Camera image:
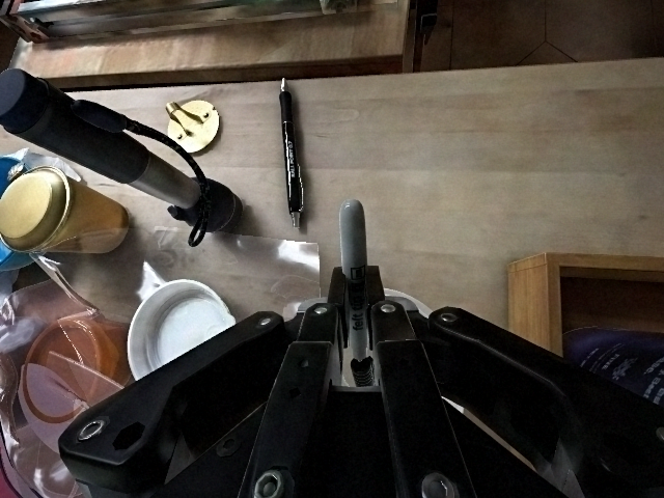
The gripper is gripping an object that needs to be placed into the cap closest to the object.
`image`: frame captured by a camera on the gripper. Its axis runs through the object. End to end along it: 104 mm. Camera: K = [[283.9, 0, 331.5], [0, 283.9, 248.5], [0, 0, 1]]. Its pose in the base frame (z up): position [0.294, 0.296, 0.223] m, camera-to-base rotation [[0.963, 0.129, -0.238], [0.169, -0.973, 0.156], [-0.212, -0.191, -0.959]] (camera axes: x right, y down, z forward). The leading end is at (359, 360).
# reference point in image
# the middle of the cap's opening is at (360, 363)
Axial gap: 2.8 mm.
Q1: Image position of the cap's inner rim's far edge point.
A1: (358, 356)
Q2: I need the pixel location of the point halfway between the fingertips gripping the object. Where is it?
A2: (356, 284)
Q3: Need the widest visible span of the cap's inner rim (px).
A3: 18 px
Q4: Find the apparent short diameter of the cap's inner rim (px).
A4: 16 px
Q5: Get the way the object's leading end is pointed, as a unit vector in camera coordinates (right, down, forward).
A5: [0.09, 0.83, 0.56]
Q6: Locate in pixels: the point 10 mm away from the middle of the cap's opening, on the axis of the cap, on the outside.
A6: (358, 353)
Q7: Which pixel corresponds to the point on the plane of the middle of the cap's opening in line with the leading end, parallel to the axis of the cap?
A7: (360, 363)
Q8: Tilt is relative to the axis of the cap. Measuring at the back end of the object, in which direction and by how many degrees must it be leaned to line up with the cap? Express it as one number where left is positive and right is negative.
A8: +6°
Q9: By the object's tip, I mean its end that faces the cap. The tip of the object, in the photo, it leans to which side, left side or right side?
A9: left
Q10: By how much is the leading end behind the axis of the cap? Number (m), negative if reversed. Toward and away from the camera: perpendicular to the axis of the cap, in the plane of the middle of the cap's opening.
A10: 0.0001
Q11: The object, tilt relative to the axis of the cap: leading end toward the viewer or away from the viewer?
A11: Away
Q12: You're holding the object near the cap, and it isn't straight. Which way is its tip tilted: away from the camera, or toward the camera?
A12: away
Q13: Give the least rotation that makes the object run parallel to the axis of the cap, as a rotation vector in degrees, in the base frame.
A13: [0, -4, 4]
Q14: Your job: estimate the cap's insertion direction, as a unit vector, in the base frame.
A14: [0.16, -0.69, -0.70]
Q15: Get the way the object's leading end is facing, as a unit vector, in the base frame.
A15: [0.06, -0.70, -0.71]
